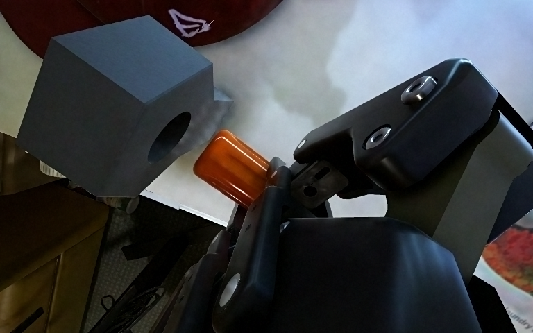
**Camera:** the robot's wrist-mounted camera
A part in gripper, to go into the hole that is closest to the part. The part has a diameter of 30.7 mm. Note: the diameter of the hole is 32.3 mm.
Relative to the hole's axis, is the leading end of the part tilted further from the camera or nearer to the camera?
Nearer
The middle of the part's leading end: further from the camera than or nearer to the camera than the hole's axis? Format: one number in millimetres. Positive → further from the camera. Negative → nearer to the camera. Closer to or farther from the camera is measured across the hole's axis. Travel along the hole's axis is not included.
9.1
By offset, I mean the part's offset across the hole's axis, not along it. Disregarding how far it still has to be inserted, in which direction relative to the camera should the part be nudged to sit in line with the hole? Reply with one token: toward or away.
toward
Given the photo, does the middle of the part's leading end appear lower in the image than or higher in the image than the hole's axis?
Higher
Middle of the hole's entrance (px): (170, 137)
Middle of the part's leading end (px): (206, 148)
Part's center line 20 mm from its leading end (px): (235, 169)
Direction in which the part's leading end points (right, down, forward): [-0.78, -0.59, -0.21]
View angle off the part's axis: 88°
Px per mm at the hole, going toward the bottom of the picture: 2.0
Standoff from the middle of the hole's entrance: 15.9 mm
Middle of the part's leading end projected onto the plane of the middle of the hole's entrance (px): (182, 131)
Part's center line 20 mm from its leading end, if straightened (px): (235, 169)
